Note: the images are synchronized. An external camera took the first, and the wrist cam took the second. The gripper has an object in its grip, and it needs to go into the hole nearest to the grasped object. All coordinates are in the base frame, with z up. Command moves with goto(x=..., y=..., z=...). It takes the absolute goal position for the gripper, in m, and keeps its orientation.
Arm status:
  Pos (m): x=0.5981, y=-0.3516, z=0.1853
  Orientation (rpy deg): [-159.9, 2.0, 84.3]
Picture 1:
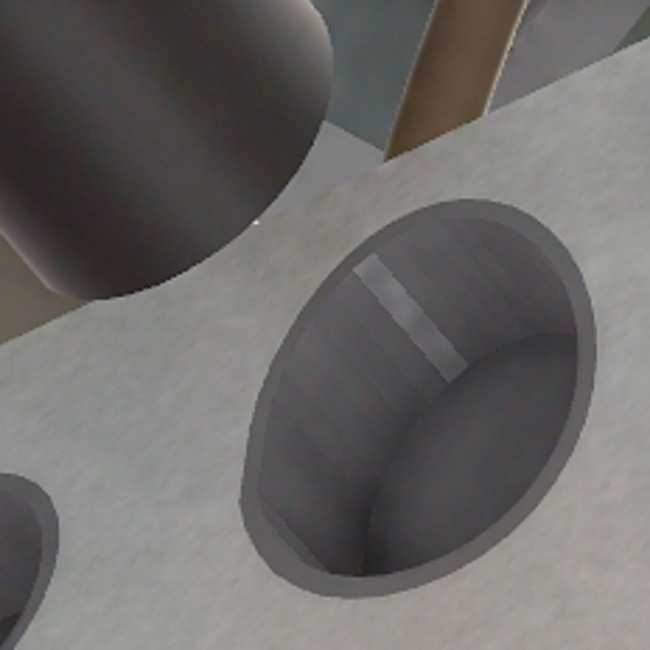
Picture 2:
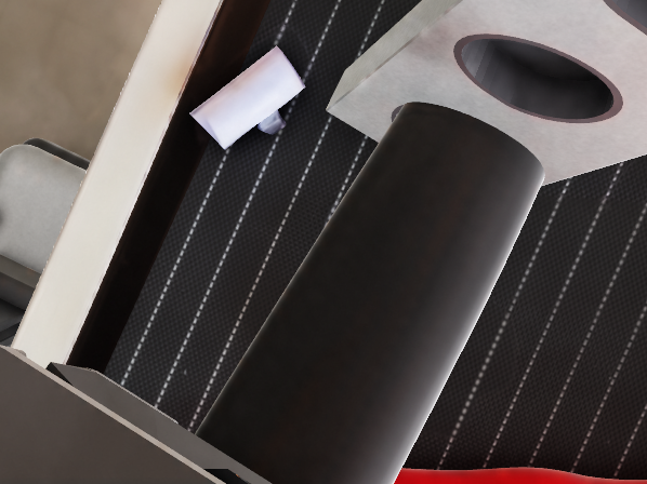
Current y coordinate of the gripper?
-0.3516
